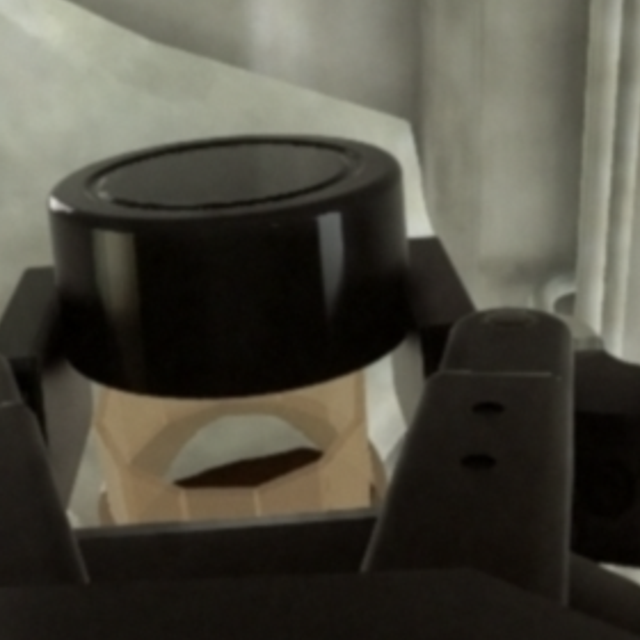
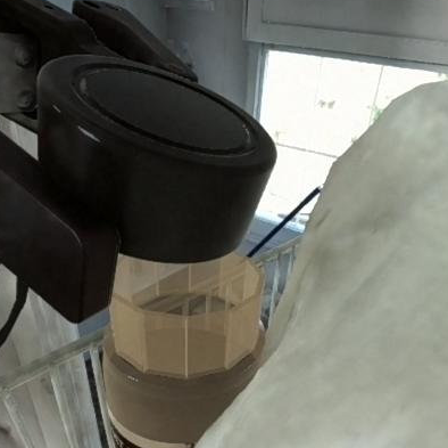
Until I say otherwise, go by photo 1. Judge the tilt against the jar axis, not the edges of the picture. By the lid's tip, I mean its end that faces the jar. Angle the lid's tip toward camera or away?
away

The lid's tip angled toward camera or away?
toward

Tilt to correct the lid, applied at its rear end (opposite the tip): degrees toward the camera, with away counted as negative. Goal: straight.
17°

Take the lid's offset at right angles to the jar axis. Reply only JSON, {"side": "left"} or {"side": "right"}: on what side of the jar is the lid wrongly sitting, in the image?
{"side": "right"}

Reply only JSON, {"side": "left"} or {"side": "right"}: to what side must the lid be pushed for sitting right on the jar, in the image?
{"side": "left"}

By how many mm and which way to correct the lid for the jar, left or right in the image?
2 mm left

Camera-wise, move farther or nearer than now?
Farther
